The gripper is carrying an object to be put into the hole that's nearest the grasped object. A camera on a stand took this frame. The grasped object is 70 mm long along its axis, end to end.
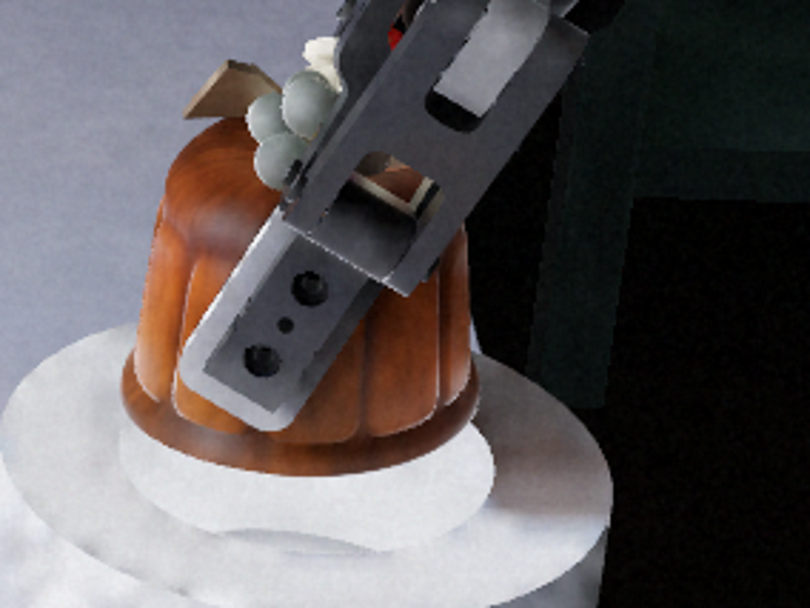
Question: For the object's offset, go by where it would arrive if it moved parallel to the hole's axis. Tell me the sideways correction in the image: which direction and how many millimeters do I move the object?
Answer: Right, 2 mm

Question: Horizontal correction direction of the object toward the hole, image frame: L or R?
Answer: R

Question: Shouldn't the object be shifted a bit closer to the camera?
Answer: Yes

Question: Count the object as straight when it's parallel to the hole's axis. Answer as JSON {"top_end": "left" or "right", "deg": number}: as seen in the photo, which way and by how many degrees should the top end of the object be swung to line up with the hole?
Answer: {"top_end": "right", "deg": 4}

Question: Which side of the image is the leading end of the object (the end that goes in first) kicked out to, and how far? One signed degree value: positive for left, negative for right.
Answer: -4°

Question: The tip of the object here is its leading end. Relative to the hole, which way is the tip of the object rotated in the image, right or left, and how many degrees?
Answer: Right, 4 degrees
